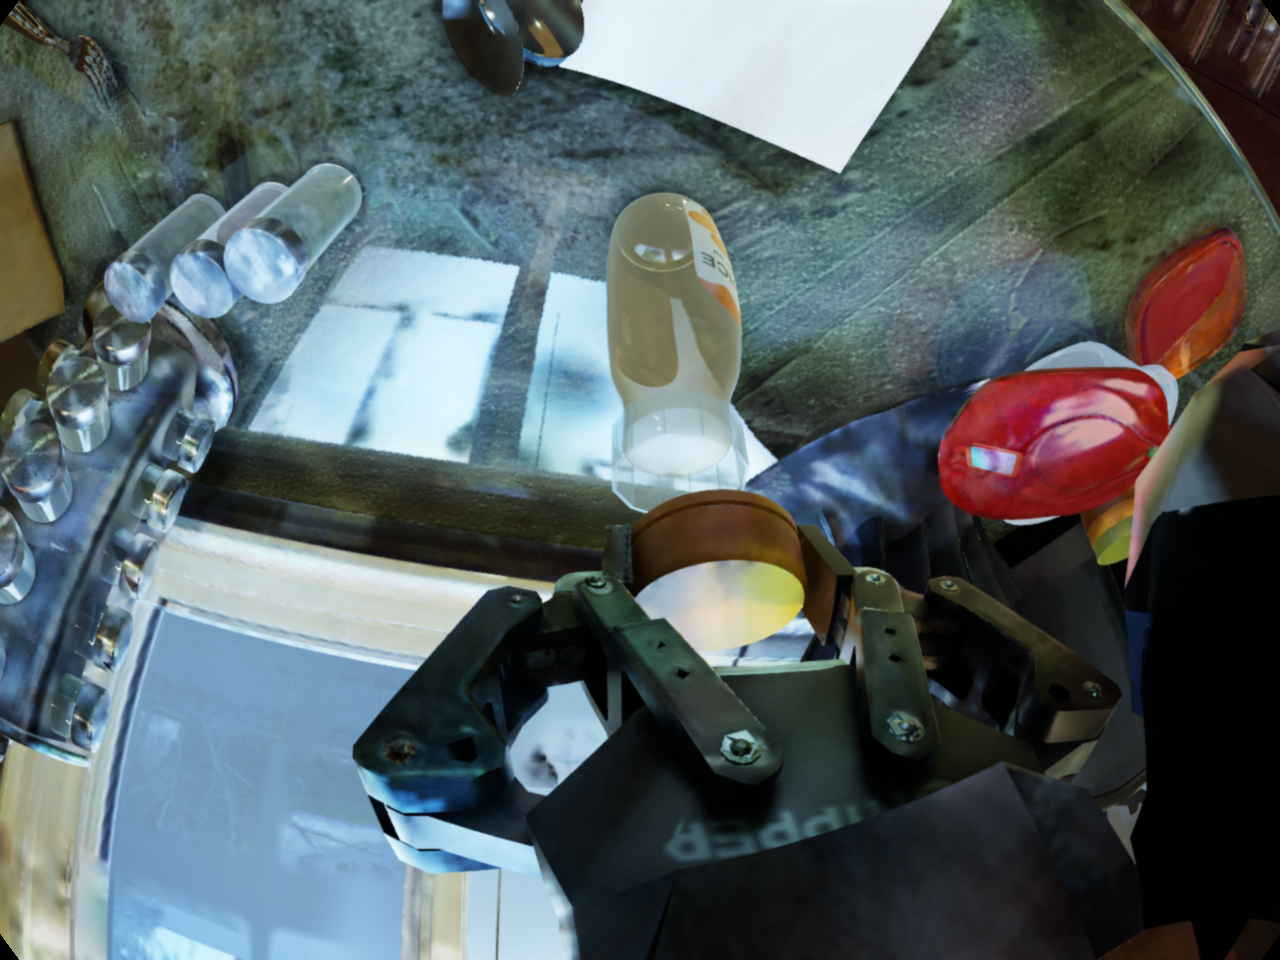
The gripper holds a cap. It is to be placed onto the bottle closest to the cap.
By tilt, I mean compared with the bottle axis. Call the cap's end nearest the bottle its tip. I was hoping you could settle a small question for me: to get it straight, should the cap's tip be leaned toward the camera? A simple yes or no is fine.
Yes
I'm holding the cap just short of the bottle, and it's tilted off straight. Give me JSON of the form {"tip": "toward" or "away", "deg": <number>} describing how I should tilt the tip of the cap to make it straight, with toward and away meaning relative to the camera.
{"tip": "toward", "deg": 9}
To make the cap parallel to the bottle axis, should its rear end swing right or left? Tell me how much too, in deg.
1° left
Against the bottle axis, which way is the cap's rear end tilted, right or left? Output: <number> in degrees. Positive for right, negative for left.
1
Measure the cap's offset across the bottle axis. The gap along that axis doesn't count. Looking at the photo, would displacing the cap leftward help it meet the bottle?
Yes
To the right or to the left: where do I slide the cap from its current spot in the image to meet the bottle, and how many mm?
To the left, 8.4 mm
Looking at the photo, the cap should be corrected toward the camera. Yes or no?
No
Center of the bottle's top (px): [680, 479]
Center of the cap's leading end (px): [711, 547]
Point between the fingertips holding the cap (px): [709, 548]
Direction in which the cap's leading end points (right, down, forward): [-0.01, -0.69, 0.72]
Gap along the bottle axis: 27.9 mm
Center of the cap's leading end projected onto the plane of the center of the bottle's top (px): [704, 476]
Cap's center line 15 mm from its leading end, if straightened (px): [715, 590]
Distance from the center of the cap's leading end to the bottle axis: 8.4 mm
